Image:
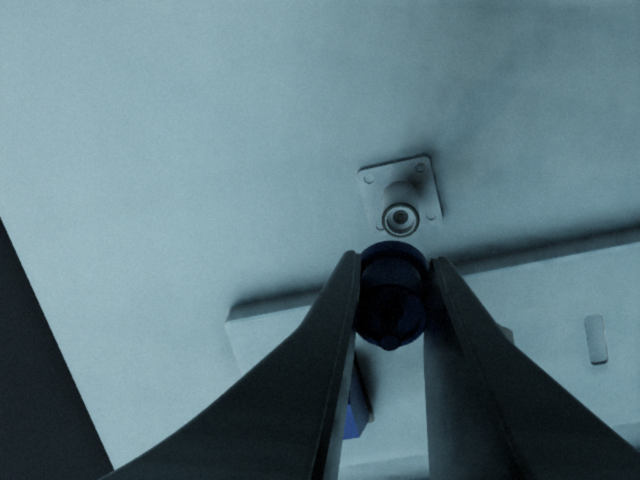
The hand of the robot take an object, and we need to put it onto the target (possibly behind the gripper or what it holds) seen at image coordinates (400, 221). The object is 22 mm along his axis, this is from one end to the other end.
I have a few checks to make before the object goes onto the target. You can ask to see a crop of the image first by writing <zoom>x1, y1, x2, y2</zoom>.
<zoom>260, 150, 490, 380</zoom>
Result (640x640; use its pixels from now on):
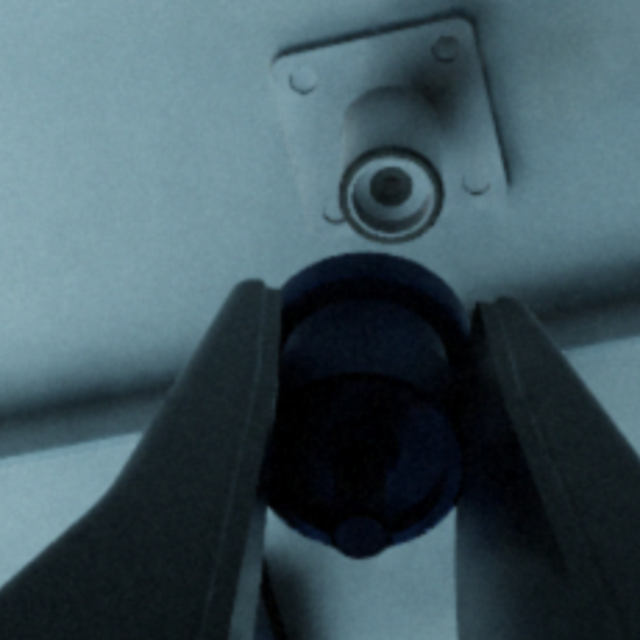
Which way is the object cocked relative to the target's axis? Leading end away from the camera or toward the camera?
toward
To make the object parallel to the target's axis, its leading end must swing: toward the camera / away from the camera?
away
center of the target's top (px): (391, 197)
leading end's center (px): (365, 340)
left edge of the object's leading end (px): (258, 338)
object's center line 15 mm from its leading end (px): (362, 466)
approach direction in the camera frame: [0.09, -0.40, 0.91]
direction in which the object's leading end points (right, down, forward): [0.09, -0.49, 0.87]
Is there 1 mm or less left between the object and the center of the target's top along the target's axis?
no
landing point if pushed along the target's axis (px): (367, 196)
